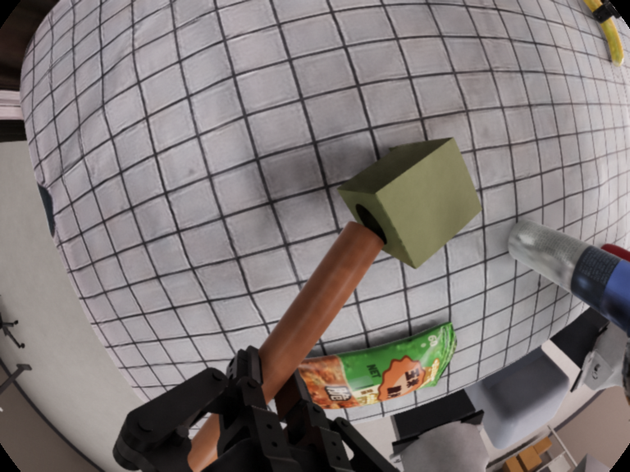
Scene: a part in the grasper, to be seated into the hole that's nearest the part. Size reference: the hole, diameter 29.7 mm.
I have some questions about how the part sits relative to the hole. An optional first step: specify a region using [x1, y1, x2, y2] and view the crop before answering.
[200, 150, 420, 370]
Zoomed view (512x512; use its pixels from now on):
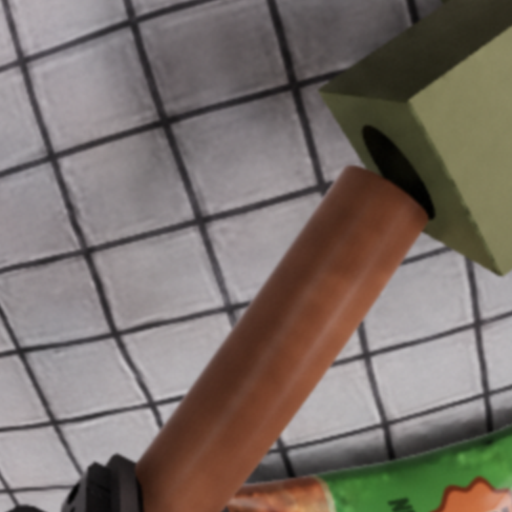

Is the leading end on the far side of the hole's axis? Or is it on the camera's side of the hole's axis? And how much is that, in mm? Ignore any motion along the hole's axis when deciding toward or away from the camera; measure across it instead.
far side, 2 mm

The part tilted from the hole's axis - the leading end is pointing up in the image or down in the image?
up

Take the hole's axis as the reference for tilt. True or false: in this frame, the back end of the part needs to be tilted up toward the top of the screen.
True

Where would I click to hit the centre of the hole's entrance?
[397, 173]

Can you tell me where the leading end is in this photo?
[388, 191]

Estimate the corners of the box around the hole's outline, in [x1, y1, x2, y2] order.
[362, 125, 434, 220]

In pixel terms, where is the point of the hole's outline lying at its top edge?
[362, 126]

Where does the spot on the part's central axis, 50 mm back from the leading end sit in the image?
[277, 351]

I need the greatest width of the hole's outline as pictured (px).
116 px

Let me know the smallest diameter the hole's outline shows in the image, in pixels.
30 px

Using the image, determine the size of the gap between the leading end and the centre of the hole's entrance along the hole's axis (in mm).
4 mm

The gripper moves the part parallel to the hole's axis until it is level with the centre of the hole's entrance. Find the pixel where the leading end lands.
[401, 181]

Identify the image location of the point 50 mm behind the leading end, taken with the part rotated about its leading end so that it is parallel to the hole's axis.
[229, 306]
